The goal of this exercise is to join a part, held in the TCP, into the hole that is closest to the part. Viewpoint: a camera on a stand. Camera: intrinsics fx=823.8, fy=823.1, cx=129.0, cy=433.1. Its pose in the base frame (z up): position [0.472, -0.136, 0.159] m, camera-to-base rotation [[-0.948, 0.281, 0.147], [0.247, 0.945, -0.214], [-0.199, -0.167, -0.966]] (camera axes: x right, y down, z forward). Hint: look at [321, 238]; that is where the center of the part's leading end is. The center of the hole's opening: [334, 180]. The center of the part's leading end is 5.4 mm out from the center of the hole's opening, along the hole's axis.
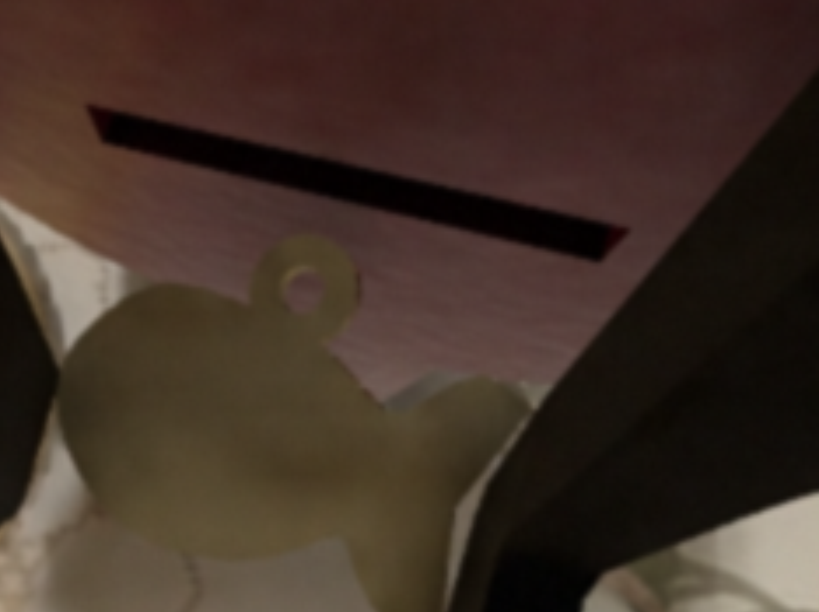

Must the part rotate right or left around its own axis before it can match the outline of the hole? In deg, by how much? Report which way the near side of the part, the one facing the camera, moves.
11° right

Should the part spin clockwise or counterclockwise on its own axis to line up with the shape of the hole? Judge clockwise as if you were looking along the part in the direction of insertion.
clockwise

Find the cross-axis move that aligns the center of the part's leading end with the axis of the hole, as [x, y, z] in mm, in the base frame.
[0.5, -0.3, -0.3]

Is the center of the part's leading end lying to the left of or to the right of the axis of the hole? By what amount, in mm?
1 mm right

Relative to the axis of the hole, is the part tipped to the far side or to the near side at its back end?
far side

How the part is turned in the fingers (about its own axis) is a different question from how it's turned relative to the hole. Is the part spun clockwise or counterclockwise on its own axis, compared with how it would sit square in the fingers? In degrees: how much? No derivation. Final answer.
10° counterclockwise

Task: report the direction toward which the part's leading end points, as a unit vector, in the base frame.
[-0.55, -0.80, 0.24]
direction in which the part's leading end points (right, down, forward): [0.28, -0.95, -0.14]
